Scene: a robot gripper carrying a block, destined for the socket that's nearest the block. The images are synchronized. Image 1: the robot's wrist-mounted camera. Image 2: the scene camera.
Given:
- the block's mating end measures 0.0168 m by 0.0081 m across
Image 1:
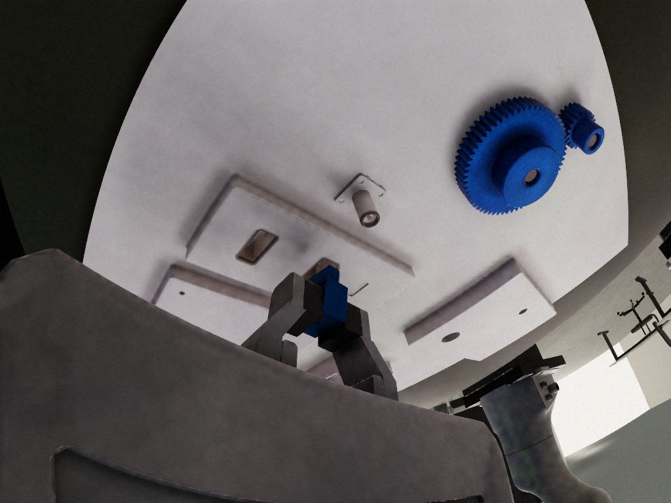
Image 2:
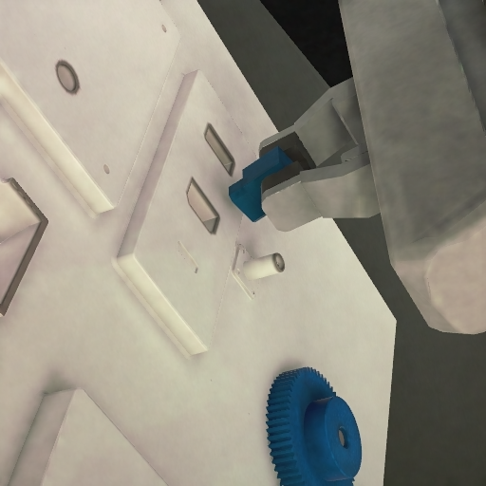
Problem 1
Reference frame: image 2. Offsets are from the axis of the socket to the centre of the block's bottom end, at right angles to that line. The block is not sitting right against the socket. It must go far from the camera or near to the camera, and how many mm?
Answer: Near to the camera, by 11 mm.

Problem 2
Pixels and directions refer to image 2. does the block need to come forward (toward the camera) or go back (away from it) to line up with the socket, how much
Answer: forward, 11 mm

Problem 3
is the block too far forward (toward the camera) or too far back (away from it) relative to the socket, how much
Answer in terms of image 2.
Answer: too far back, 11 mm

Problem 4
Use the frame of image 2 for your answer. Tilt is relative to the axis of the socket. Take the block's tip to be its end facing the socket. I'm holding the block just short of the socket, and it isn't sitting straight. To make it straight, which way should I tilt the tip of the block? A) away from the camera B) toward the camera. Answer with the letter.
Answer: A

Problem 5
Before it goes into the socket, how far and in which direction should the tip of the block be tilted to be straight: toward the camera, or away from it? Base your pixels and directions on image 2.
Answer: 4° away from the camera

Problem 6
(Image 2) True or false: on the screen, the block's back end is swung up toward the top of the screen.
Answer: True

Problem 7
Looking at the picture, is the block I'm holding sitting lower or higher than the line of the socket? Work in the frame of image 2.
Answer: lower

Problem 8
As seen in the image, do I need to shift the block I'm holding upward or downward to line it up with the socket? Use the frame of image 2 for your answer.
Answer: upward

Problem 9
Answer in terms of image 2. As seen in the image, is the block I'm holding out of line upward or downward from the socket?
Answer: downward
